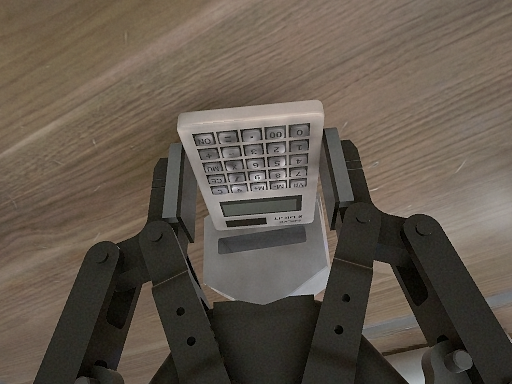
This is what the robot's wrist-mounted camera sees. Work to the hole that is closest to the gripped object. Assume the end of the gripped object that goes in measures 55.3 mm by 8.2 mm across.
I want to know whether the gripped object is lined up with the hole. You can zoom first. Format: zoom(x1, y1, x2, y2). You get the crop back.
zoom(110, 80, 400, 370)
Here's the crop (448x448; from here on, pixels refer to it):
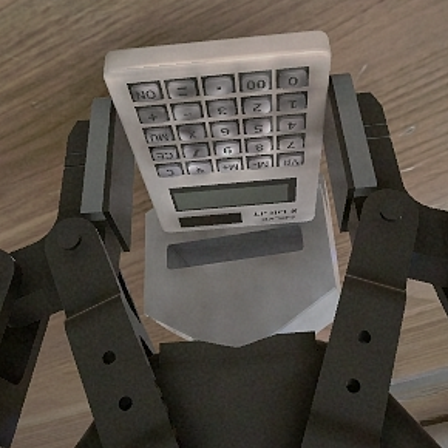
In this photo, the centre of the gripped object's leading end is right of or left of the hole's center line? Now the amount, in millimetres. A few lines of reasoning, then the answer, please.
Leading end at (237, 218), hole at (232, 247)
Gap along the axis ≈ 30.0 mm
Pushed straight in, it lands at (255, 246)
Its miss has a component of 22.5 px right
Scale that way ≈ 2.36 px/mm
Offset = 22.5 / 2.36 = 9.5 mm
So: 9.5 mm right
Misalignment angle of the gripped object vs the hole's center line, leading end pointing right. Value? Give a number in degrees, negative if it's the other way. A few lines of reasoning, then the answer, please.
Leading end at (237, 218)
50 mm back along its center line: (226, 139)
If it were straight, that would be at (196, 151)
The difference has a component of 29.4 px right
At about 3.32 px/mm, that's 29.4 / 3.32 = 8.9 mm
Its rear end leans asin(8.9 / 50) = 10° that way, so its leading end points left
So: -10
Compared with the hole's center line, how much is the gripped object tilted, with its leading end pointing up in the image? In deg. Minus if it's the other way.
-4
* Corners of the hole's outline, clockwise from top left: (166, 245), (300, 224), (304, 250), (166, 270)
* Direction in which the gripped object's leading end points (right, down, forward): [0.08, 0.53, 0.84]
